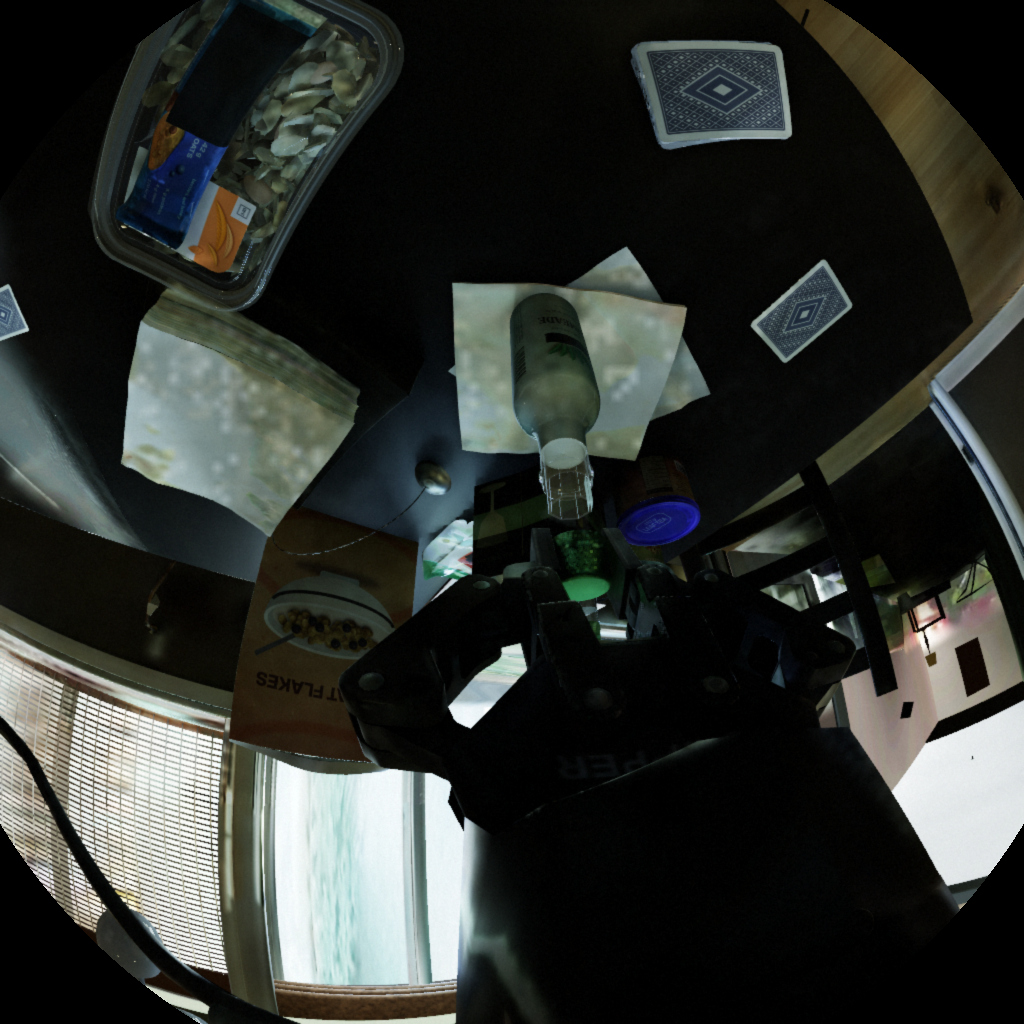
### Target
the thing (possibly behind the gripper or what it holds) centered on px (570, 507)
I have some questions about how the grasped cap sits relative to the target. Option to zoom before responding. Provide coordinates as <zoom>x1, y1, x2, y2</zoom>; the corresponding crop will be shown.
<zoom>460, 450, 640, 630</zoom>
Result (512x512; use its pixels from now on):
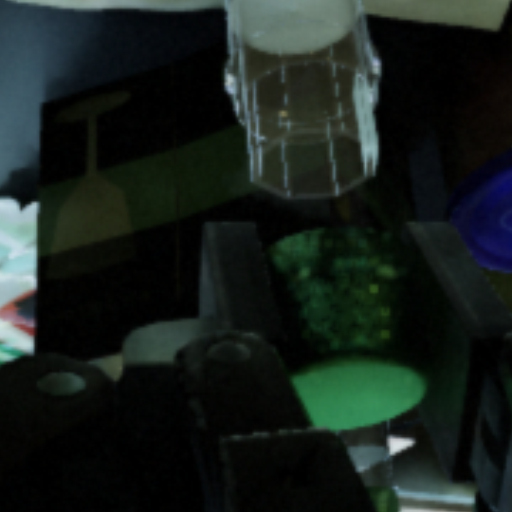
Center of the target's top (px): (315, 164)
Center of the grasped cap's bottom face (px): (328, 273)
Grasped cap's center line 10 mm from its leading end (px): (337, 334)
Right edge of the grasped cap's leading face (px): (415, 260)
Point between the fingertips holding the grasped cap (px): (324, 281)

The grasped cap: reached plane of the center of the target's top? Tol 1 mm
No
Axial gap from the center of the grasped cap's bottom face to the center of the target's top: 20.8 mm
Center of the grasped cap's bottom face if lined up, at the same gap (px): (328, 283)
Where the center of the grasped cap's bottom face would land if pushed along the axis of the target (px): (315, 153)
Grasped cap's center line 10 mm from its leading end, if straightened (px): (335, 336)

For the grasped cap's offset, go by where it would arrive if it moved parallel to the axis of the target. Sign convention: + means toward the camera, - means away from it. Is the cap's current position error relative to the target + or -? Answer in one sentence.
The error is +.

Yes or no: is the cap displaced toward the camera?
Yes

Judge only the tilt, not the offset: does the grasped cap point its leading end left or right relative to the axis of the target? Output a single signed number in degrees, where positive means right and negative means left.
-2

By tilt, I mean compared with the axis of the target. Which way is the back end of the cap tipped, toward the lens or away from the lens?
Toward the lens

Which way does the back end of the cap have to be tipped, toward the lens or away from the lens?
Away from the lens
